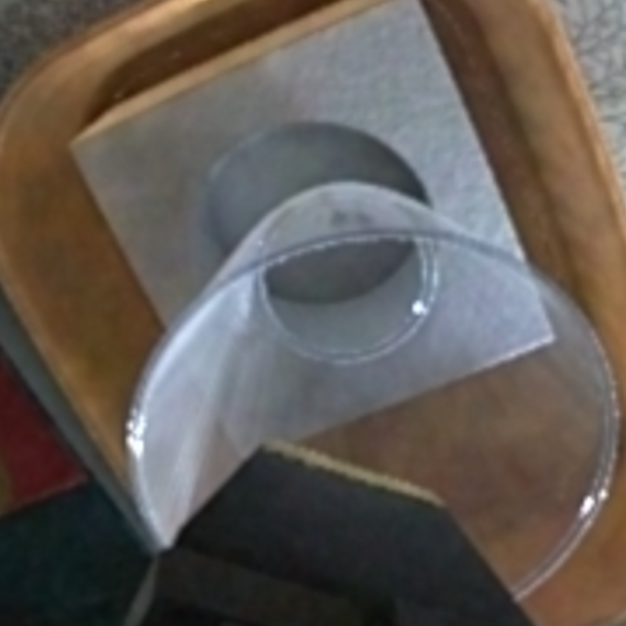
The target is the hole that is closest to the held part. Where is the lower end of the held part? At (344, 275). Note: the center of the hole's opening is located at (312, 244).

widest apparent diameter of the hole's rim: 249 px
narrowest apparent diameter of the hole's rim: 233 px

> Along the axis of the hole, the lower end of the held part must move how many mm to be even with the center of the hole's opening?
Hard to tell from this far: probably 0 to 11 mm. A closer look would settle it.
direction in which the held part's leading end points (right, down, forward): [-0.01, -0.26, 0.97]
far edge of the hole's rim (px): (310, 356)
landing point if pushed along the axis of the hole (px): (343, 269)
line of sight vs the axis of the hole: 20.0°

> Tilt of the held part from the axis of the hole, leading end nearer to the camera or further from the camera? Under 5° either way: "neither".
neither

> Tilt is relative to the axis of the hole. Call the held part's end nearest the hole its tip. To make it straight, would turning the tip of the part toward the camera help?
Yes
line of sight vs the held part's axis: 19.6°

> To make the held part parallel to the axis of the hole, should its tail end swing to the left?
yes
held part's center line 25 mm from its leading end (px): (350, 310)

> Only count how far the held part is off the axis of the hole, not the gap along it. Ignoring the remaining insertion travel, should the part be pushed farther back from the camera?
No.

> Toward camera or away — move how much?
7 mm toward the camera.

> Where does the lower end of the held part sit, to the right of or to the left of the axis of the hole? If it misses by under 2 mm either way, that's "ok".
right
